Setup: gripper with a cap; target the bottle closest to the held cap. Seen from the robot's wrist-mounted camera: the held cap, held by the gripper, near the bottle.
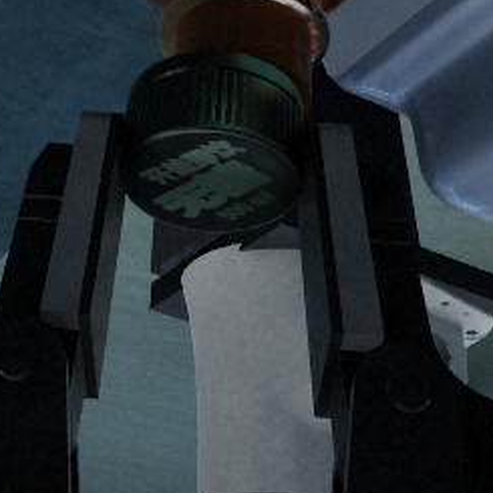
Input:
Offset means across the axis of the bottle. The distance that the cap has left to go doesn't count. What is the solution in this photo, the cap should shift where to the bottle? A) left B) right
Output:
B
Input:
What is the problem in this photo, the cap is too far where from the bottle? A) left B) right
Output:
A
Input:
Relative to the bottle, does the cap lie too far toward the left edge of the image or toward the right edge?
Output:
It lies too far toward the left edge.
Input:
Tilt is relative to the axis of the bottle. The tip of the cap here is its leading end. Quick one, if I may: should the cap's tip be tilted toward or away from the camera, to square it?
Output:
Toward
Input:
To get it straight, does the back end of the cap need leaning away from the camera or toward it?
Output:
Away from the camera
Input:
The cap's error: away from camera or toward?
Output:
Toward the camera.
